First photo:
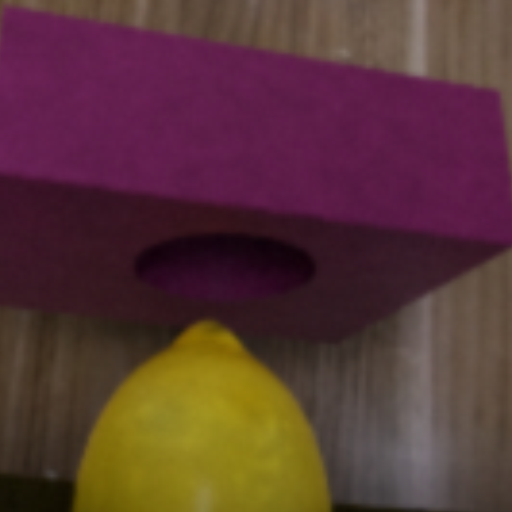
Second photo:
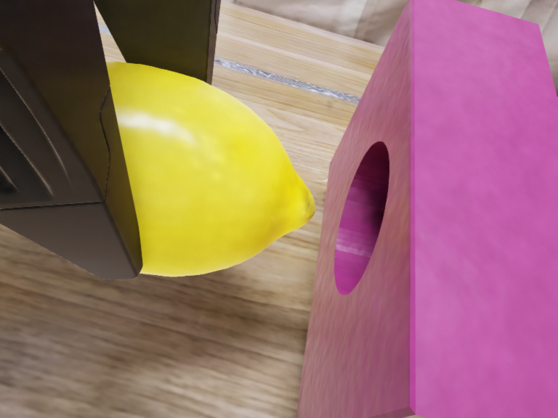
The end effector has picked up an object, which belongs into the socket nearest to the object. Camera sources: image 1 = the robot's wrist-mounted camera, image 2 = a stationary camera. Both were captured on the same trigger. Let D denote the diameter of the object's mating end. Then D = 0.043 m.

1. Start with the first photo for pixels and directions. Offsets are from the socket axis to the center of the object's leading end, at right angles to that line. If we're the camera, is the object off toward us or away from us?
away from us

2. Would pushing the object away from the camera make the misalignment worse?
Yes

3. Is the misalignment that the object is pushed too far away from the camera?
Yes

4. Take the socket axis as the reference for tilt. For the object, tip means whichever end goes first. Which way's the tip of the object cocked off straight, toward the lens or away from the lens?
Toward

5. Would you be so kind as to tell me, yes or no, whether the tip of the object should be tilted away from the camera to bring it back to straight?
Yes

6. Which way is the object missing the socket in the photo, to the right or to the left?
It's missing it to the left.

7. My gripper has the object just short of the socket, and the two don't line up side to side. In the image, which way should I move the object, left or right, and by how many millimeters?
Right, 3.1 mm

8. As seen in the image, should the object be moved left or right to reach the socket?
Right
